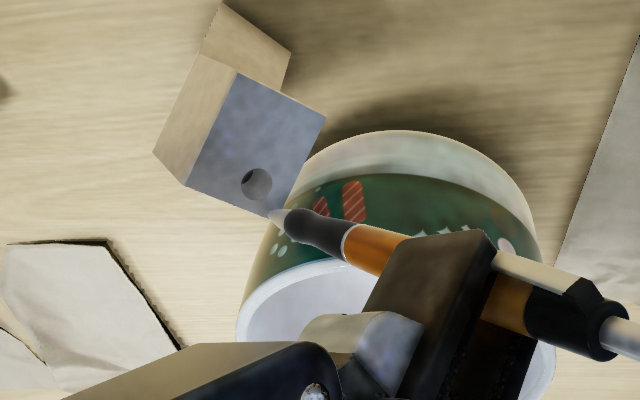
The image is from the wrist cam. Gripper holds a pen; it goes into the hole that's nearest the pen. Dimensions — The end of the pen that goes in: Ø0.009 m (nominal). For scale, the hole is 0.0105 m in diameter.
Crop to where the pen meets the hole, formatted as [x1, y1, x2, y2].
[190, 150, 350, 310]
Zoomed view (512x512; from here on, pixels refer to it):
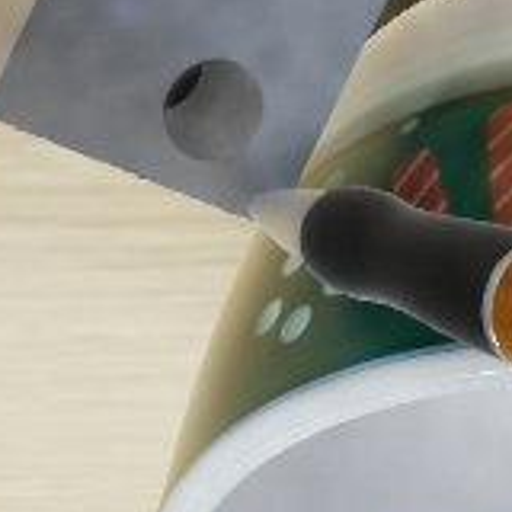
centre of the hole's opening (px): (213, 110)
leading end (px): (260, 207)
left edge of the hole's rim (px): (163, 117)
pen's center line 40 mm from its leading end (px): (464, 277)
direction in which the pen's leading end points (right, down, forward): [-0.49, -0.13, 0.86]
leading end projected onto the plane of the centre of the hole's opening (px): (255, 202)
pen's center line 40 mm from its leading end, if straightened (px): (430, 353)
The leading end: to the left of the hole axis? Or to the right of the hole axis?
right
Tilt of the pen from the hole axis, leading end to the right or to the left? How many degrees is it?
left, 5°
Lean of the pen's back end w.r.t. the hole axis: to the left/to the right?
right
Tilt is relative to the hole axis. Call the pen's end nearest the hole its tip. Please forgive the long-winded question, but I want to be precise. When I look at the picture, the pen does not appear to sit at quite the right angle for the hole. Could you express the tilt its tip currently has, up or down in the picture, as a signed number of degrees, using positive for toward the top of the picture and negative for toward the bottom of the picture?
-9°
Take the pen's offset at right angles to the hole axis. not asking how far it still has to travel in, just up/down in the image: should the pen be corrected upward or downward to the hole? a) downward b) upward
b
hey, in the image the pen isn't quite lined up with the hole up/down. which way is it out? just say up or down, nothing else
down
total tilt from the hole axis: 10°
